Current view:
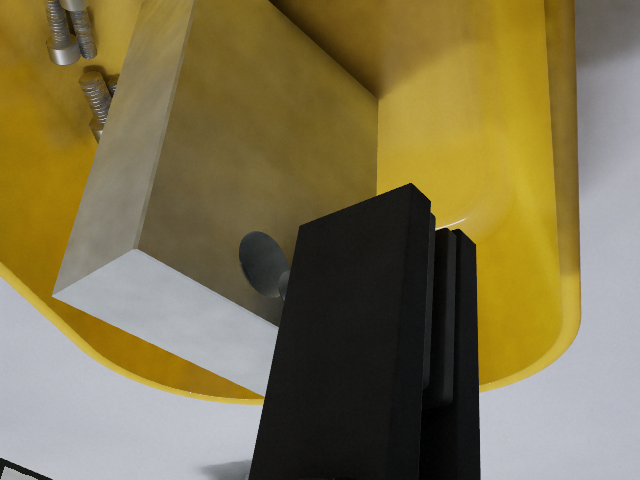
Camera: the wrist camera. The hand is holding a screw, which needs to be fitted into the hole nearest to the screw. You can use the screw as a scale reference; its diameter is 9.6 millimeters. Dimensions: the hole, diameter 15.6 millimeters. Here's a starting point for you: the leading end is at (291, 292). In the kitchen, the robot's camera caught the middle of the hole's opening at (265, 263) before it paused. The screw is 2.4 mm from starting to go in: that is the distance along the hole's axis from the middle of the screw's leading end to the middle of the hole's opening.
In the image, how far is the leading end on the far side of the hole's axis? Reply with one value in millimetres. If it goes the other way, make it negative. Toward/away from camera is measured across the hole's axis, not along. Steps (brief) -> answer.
Leading end at (291, 292), hole at (265, 263)
Gap along the axis ≈ 2.4 mm
Pushed straight in, it lands at (283, 296)
Its miss has a component of 3.7 px away from the camera
Scale that way ≈ 2.88 px/mm
Offset = 3.7 / 2.88 = 1.3 mm
Answer: 1.3
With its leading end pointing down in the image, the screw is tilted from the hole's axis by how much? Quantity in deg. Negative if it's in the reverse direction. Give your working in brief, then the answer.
Leading end at (291, 292)
10 mm back along its center line: (326, 277)
If it were straight, that would be at (324, 278)
The difference has a component of 0.1 px up in the image
At about 4.69 px/mm, that's 0.1 / 4.69 = 0.0 mm
Its back end leans asin(0.0 / 10) = 0° that way
Answer: 0
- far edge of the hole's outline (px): (285, 255)
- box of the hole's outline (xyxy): [238, 231, 289, 297]
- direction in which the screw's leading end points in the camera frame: [-0.77, 0.37, 0.51]
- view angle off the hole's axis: 50°
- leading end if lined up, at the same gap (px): (272, 260)
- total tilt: 4°
